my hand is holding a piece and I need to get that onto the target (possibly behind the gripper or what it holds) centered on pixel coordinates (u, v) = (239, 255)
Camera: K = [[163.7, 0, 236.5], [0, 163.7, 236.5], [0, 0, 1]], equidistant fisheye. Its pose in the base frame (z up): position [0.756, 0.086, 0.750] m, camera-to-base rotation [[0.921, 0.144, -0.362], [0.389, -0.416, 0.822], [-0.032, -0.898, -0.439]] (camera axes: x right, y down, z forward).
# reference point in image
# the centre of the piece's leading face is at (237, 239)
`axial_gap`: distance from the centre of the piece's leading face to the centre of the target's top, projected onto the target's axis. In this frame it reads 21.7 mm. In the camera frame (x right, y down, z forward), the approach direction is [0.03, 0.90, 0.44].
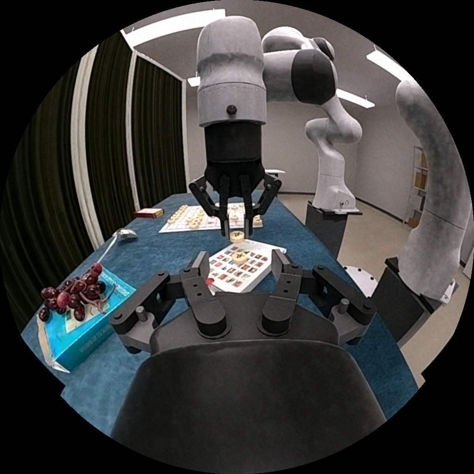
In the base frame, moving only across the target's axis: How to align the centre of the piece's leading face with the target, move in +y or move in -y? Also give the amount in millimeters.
Can't tell exactly from this view: somewhere between 23.0 mm -y and 12.0 mm -y. A closer look or another angle would help.
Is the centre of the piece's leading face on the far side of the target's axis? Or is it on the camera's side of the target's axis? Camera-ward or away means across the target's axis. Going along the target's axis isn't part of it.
Far side
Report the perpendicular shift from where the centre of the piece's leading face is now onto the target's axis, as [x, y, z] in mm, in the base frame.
[9.0, -14.4, 0.0]
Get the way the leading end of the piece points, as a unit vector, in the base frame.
[-0.03, 0.08, -1.00]
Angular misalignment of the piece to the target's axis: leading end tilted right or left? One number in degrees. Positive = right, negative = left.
0
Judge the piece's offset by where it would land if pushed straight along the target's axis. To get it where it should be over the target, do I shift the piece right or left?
right
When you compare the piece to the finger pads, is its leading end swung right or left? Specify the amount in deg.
Unclear from this view: somewhere between 11° left and 29° right. A closer look or another angle would help.
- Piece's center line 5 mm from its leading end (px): (237, 236)
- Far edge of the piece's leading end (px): (237, 235)
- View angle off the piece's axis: 58°
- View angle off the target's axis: 57°
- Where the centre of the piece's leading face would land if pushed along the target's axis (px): (237, 250)
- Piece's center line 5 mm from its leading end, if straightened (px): (237, 236)
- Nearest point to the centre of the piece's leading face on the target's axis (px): (238, 244)
